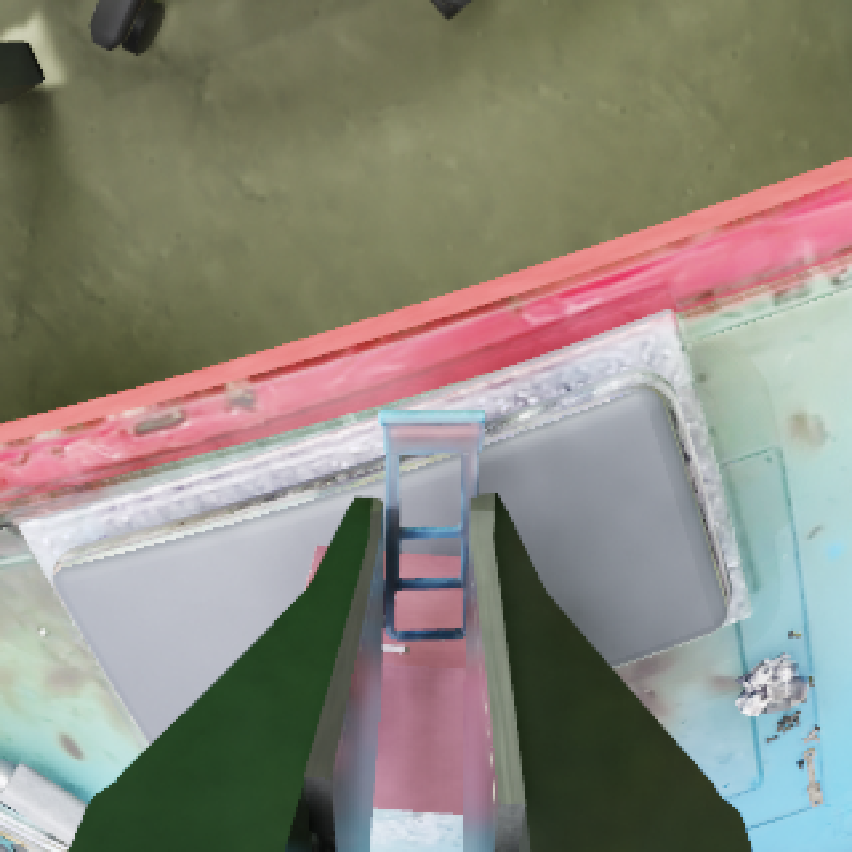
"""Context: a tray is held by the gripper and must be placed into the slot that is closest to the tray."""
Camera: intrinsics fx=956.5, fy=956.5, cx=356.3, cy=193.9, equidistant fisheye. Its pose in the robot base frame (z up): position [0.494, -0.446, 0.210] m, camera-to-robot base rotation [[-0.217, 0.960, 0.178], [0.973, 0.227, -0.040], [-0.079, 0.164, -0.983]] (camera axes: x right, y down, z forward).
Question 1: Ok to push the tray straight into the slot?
Not yet. Swing the tray's rear end 4 degrees right and 3 degrees closer to the camera, pivoting on its leading end. Roll it 2 degrees clockwise, as seen from its rear end. Shift the tray 11.4 mm left and 16.3 mm farther from the camera. Then guide it straight in.
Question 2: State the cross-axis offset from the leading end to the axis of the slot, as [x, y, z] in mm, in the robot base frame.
[1.9, -11.2, -16.3]
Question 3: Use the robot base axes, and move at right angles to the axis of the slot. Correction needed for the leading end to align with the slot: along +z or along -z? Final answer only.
-z
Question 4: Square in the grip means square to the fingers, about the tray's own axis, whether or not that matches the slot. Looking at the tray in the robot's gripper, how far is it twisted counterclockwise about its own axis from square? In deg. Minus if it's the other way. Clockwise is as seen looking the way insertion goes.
2
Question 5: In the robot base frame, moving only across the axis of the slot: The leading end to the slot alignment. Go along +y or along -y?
-y
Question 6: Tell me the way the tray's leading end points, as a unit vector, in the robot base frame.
[0.97, 0.23, 0.05]
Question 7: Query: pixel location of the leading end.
(427, 639)
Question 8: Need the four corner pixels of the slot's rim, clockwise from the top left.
(323, 639), (404, 646), (403, 653), (322, 645)
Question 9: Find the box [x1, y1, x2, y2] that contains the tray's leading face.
[385, 637, 469, 641]
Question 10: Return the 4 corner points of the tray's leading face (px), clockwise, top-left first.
(385, 637), (468, 637), (469, 641), (385, 641)
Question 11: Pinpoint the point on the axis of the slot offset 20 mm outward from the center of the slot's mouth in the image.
(369, 560)
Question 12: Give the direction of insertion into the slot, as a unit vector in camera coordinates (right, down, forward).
[-0.05, 0.98, 0.17]
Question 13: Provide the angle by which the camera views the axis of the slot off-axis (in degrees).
53 degrees
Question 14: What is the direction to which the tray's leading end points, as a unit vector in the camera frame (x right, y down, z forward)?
[0.01, 0.99, 0.11]
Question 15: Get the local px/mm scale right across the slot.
5.2
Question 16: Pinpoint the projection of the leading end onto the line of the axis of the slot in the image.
(367, 584)
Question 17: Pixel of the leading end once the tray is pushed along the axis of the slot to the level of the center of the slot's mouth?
(420, 703)
